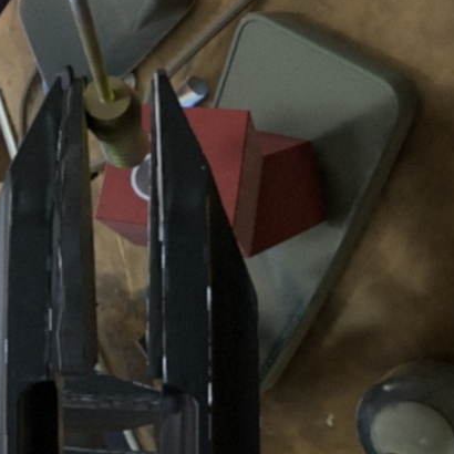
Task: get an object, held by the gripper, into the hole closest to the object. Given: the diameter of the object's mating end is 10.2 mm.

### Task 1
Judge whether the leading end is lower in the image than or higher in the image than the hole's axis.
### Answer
lower
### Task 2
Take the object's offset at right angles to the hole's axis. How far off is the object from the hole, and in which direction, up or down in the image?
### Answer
3.1 mm down
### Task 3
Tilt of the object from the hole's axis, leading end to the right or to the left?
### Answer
left
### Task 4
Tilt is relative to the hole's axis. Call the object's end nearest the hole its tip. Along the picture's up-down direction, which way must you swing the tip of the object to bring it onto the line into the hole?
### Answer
Downward
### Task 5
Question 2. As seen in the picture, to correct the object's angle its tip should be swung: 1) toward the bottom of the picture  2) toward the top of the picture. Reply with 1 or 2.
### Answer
1
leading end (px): (128, 152)
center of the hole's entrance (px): (156, 176)
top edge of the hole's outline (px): (155, 156)
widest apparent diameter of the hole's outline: 43 px
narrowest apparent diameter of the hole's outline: 40 px
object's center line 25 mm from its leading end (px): (116, 122)
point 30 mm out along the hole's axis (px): (126, 142)
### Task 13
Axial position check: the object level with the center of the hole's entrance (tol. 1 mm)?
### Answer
no
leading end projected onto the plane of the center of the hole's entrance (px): (159, 187)
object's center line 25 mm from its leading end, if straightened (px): (94, 113)
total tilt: 11°
